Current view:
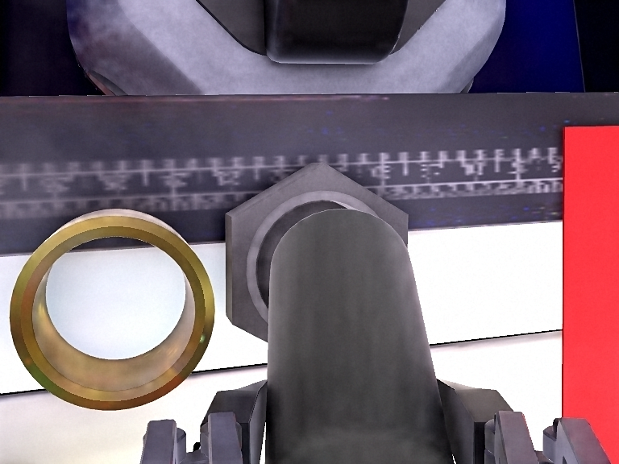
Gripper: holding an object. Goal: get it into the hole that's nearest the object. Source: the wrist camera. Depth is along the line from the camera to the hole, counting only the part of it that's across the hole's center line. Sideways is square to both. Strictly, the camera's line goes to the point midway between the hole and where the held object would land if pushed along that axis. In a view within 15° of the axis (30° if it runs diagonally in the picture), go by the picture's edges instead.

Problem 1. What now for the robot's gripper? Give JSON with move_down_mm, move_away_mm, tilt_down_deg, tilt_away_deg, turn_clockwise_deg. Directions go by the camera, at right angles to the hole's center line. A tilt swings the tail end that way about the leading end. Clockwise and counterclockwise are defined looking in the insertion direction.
{"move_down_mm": 2.7, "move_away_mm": -3.1, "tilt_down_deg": -26, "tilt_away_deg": 3, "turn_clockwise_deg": 0}

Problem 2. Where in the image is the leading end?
(340, 270)

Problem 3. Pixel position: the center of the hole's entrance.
(323, 268)

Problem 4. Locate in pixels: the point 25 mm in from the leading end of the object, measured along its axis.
(343, 300)

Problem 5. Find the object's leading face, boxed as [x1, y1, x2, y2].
[271, 207, 409, 327]

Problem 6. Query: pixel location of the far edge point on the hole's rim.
(379, 296)

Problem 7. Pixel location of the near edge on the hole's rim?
(263, 238)

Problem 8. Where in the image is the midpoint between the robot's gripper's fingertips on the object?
(351, 386)

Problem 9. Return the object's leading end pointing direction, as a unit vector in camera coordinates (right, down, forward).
[-0.01, -0.45, 0.89]

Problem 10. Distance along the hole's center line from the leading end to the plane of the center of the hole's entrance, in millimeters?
14 mm

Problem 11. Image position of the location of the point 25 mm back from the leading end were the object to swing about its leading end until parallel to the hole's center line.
(359, 279)

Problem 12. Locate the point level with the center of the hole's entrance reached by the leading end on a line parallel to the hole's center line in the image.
(331, 265)
